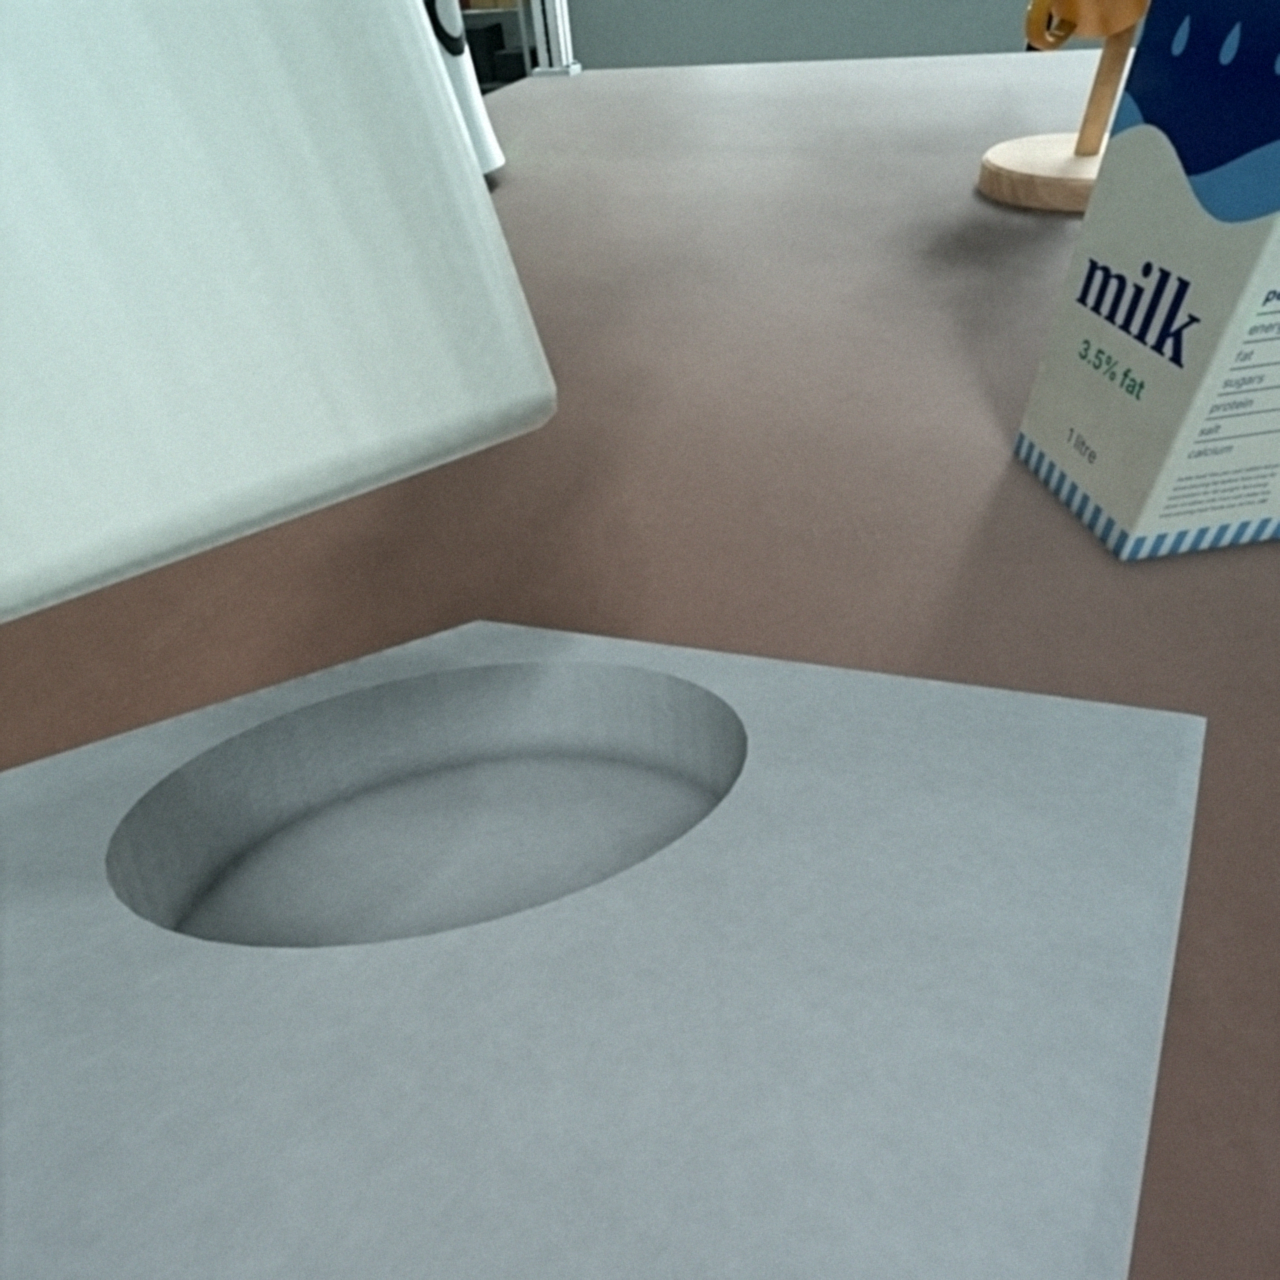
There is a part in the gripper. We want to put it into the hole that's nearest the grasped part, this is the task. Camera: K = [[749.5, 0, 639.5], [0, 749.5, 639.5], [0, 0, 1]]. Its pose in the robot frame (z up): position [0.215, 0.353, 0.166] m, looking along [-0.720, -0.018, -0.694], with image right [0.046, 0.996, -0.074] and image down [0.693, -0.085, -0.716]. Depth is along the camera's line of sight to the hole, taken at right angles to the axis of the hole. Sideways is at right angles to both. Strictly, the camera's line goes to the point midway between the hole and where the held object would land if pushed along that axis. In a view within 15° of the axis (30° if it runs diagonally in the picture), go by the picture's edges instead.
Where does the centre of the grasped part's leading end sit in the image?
(296, 516)
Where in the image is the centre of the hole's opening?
(453, 752)
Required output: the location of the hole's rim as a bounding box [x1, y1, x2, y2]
[106, 661, 747, 948]
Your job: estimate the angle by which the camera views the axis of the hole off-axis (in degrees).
68 degrees
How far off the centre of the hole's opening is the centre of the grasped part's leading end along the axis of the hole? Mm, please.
32.9 mm
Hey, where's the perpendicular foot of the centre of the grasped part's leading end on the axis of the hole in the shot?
(413, 511)
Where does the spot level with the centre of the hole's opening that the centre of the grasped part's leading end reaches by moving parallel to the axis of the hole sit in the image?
(343, 737)
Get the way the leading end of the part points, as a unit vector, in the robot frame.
[0.43, 0.24, -0.87]
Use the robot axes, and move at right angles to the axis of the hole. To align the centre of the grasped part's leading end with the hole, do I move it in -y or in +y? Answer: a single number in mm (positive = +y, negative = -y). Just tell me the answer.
18.7
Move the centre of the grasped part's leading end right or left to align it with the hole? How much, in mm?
right, 14.3 mm
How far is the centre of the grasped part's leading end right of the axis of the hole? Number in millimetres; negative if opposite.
-14.3
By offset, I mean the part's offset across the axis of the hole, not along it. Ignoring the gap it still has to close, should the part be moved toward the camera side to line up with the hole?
Yes
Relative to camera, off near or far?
Far
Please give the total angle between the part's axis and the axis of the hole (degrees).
14 degrees
